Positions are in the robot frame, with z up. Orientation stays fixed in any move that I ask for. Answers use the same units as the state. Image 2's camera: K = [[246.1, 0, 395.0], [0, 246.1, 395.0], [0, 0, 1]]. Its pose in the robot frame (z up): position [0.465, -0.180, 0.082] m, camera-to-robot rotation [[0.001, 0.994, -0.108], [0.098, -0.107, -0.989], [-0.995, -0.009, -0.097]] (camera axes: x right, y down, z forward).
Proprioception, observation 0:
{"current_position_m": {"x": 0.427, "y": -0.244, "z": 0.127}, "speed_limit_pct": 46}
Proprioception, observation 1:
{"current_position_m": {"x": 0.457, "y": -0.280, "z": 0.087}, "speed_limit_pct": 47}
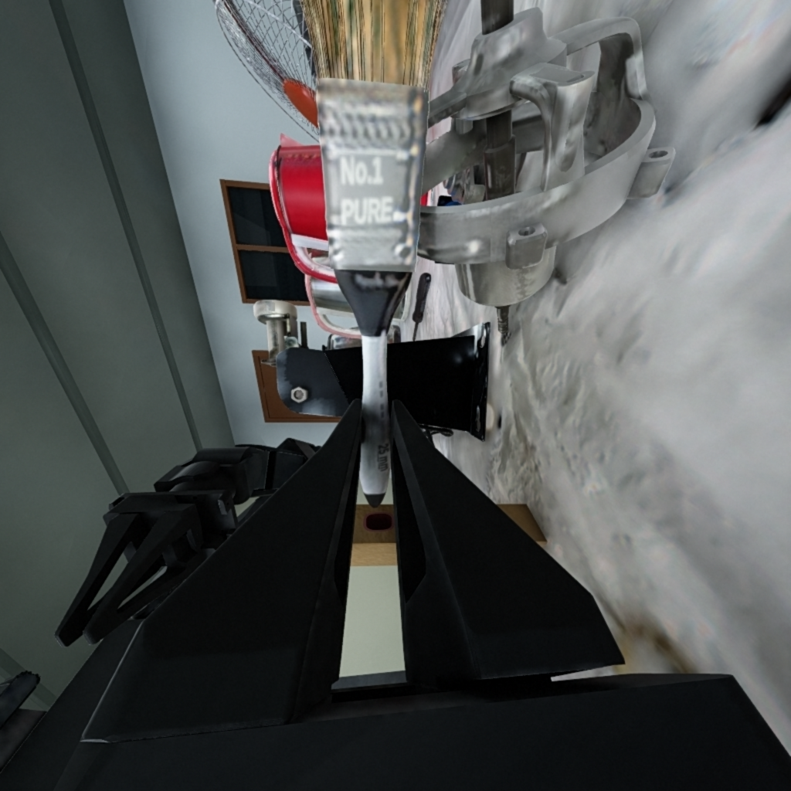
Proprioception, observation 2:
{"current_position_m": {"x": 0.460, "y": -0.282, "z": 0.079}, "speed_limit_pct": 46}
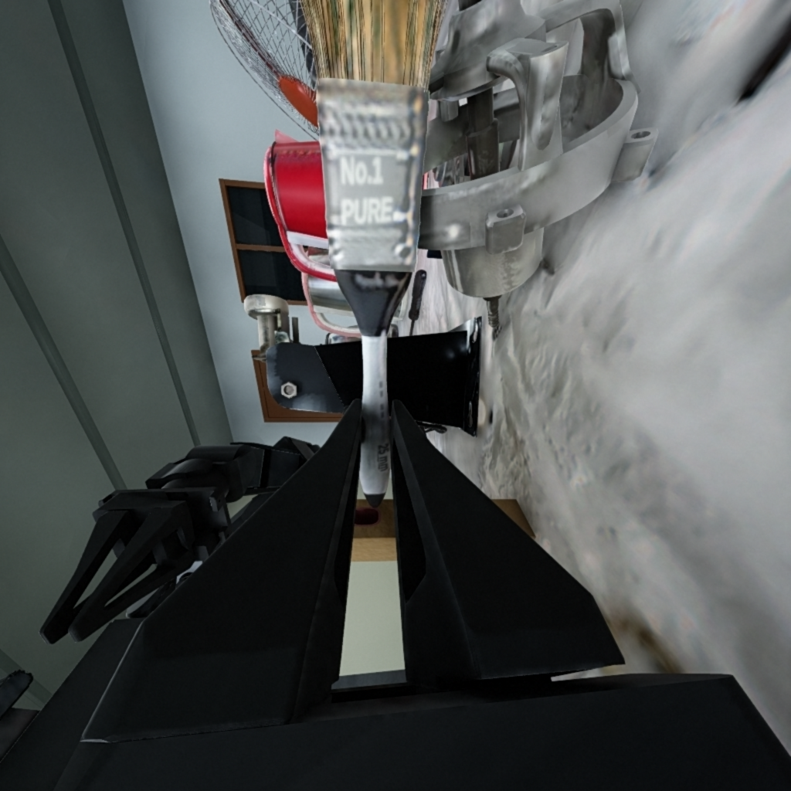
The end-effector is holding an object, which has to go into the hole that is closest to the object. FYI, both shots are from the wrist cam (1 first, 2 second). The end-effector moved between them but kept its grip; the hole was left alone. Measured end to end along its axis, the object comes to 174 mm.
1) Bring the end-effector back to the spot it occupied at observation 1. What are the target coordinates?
{"x": 0.457, "y": -0.280, "z": 0.087}
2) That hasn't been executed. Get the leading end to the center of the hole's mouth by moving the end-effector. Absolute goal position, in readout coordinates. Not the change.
{"x": 0.465, "y": -0.281, "z": 0.084}
